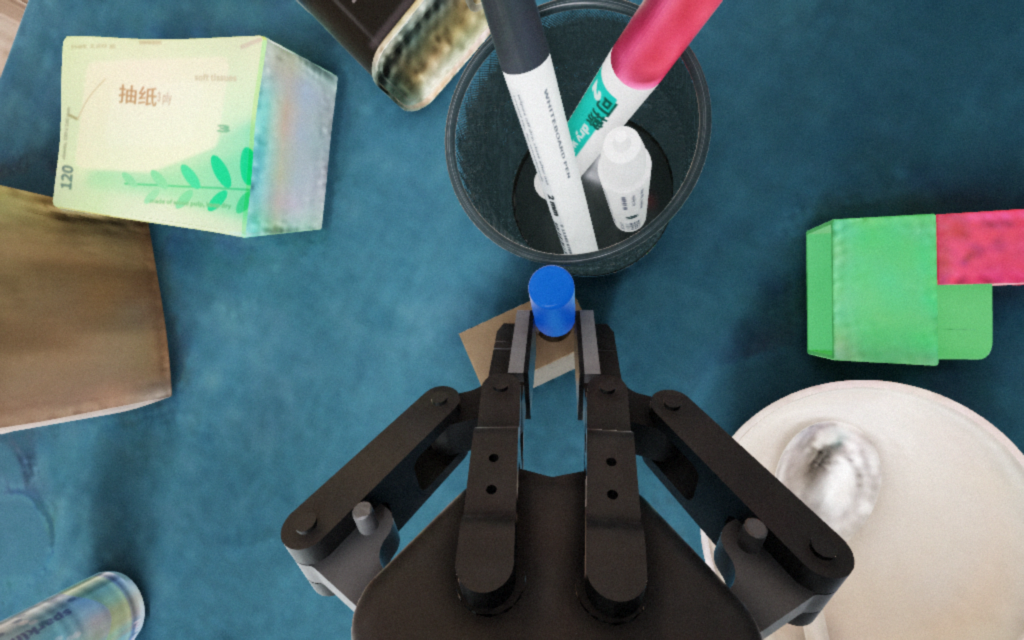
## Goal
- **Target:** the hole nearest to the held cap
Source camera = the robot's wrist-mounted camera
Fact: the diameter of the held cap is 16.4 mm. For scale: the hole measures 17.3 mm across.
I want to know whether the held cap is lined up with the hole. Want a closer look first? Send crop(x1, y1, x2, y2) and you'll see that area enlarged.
crop(470, 230, 620, 380)
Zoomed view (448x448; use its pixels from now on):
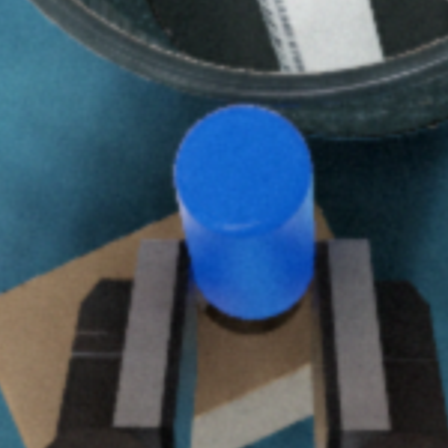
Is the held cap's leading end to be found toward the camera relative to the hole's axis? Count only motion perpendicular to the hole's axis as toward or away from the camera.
Yes
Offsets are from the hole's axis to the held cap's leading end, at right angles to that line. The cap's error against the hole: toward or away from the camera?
Toward
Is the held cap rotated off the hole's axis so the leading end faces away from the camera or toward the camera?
Away
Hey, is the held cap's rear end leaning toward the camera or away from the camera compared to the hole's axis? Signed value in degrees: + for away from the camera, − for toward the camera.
-5
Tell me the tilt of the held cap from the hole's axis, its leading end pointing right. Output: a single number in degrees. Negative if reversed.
+1
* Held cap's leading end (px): [253, 258]
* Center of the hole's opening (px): [250, 279]
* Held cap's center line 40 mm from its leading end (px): [242, 172]
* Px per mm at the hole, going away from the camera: 6.3
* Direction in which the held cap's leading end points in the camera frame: [0.11, 0.22, 0.97]
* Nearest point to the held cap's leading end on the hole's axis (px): [245, 219]
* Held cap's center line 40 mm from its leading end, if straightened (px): [244, 141]
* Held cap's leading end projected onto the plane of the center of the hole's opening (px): [256, 314]
